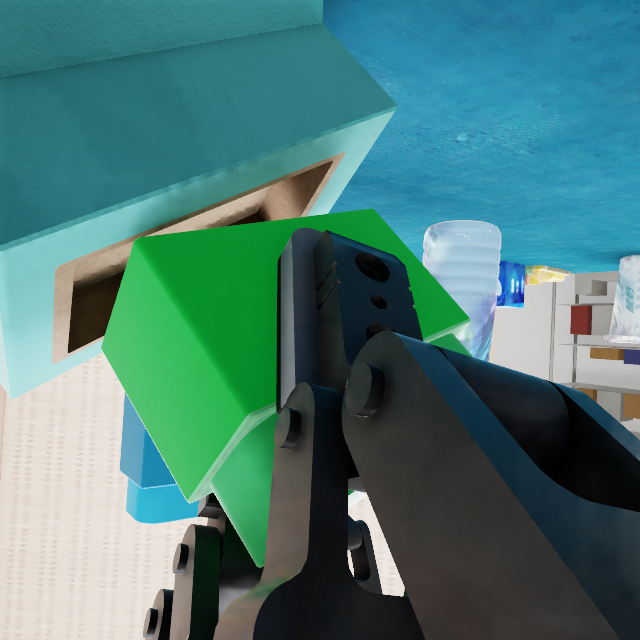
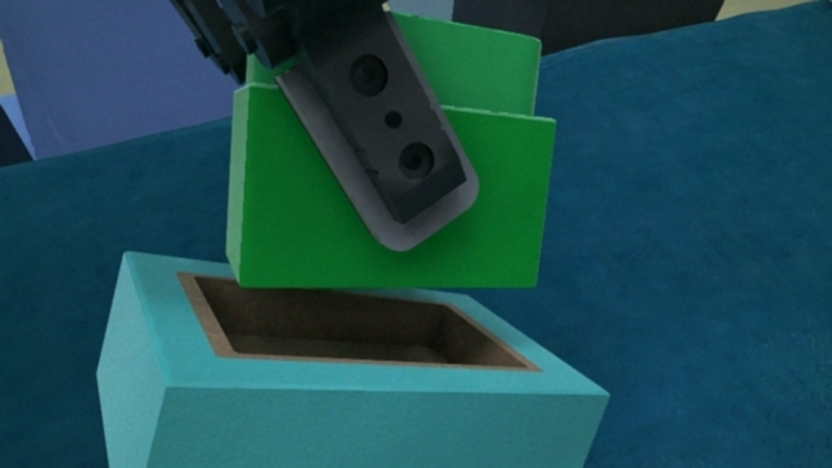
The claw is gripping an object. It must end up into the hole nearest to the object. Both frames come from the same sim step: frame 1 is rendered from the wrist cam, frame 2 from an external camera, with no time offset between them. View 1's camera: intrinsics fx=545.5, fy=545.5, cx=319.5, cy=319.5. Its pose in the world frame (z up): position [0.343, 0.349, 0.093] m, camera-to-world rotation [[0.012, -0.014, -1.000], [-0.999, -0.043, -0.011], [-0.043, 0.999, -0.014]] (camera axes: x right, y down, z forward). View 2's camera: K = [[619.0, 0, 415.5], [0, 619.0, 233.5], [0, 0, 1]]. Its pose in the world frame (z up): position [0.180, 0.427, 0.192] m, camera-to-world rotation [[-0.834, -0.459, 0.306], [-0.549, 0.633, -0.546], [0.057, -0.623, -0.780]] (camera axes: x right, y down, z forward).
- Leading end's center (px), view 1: (249, 271)
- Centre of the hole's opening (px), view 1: (207, 252)
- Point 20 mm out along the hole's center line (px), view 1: (262, 320)
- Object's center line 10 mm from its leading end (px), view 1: (274, 305)
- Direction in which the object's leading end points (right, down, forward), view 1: [-0.57, -0.75, 0.33]
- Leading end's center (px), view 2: (378, 270)
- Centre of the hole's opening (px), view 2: (366, 323)
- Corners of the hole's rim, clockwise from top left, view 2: (193, 276), (445, 305), (529, 367), (235, 353)
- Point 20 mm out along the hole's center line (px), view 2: (393, 234)
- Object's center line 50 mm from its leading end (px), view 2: (398, 34)
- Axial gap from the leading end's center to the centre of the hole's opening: 10 mm
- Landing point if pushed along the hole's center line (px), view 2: (365, 314)
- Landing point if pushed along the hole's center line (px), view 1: (220, 235)

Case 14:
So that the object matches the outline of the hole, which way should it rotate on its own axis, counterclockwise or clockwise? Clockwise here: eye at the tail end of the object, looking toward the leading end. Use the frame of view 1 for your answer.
Counterclockwise

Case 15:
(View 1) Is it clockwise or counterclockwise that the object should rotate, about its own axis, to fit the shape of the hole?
Counterclockwise

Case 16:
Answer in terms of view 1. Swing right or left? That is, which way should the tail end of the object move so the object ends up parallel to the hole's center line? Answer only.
Right

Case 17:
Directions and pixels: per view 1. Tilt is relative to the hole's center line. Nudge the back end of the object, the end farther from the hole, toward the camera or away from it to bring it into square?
Away from it

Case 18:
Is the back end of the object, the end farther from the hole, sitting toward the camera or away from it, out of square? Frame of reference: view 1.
Toward the camera

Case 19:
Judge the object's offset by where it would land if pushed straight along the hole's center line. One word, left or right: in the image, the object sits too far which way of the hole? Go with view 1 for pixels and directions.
right

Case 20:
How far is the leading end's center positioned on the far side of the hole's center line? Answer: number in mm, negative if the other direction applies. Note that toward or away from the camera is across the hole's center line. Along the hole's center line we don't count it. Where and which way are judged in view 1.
-3

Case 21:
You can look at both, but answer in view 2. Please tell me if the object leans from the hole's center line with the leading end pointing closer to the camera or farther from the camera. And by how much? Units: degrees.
Closer, 2 deg

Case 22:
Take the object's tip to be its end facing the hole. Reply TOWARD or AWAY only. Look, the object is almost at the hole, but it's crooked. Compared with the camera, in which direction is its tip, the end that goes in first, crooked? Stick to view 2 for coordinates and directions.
TOWARD

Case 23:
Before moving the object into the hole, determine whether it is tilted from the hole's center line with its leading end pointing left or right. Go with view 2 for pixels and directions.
Right

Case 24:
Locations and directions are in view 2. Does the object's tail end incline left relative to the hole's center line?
Yes
